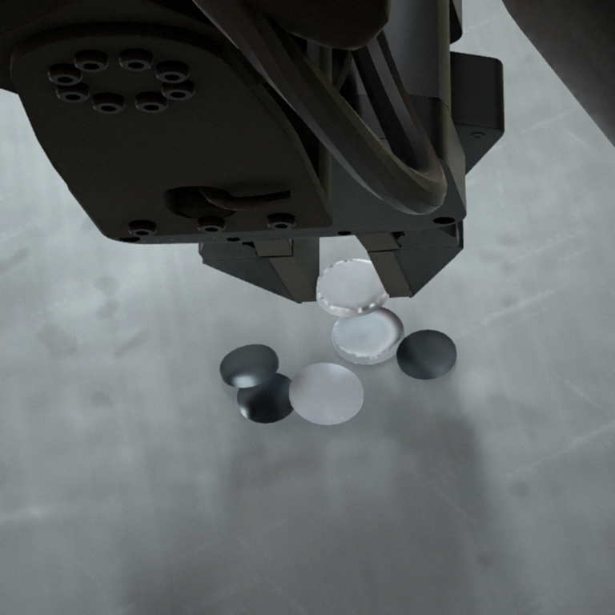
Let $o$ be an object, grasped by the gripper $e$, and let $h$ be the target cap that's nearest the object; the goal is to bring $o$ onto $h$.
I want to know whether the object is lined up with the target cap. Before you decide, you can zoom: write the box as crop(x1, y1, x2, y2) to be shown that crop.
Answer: crop(220, 180, 460, 420)
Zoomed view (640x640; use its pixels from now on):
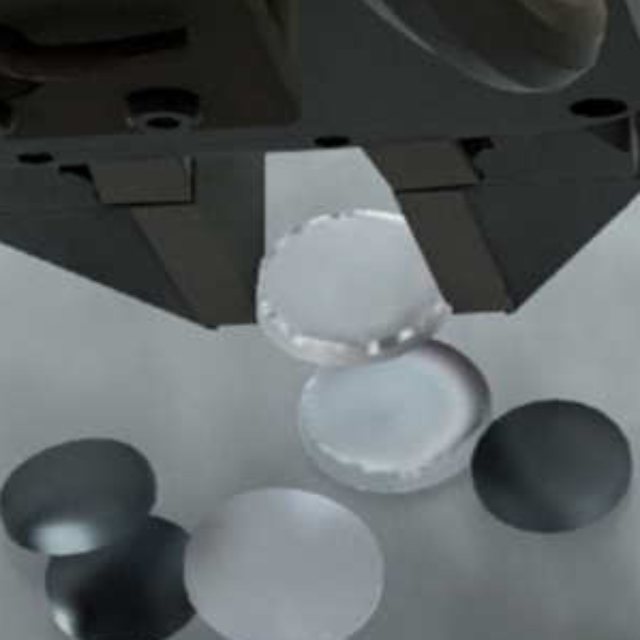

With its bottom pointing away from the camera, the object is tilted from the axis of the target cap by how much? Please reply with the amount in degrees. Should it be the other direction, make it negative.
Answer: -4

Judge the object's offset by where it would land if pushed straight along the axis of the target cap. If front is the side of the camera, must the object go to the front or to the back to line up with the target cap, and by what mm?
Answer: To the back, 10.2 mm.

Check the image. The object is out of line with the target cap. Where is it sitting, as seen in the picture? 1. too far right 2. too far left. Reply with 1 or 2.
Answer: 2

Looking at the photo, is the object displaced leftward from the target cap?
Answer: Yes
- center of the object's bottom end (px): [355, 296]
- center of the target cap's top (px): [393, 401]
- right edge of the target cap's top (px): [491, 389]
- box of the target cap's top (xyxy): [298, 329, 491, 474]
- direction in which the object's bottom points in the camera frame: [0.11, 0.72, 0.69]
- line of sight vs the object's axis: 47 deg
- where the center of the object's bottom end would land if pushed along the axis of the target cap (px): [378, 481]
